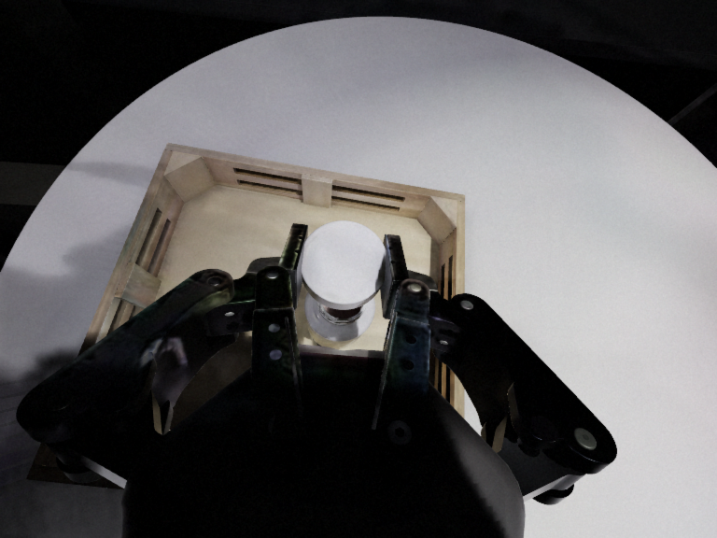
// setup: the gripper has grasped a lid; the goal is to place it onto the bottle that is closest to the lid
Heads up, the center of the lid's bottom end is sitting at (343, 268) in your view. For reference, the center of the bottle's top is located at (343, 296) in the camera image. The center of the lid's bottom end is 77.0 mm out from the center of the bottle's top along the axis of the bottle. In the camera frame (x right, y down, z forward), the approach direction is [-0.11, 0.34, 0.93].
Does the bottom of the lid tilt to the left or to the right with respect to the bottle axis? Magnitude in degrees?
0°

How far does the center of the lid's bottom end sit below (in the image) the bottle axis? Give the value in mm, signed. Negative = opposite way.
+7

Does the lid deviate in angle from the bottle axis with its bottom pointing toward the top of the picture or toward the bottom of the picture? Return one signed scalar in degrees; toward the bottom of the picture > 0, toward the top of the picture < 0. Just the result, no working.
-2

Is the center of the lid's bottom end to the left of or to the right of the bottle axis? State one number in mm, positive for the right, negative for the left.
-5

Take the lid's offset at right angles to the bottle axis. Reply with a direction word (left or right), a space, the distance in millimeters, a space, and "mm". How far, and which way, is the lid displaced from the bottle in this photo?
left 5 mm
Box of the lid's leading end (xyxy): [300, 229, 384, 310]
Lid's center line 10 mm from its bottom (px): (344, 261)
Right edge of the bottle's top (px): (367, 297)
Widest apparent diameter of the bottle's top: 49 px
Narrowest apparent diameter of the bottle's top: 47 px
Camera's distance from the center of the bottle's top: 22.8 cm
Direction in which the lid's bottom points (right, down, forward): [-0.11, 0.31, 0.94]
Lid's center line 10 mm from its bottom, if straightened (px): (344, 260)
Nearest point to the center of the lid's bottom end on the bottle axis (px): (353, 255)
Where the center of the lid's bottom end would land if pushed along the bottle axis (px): (335, 305)
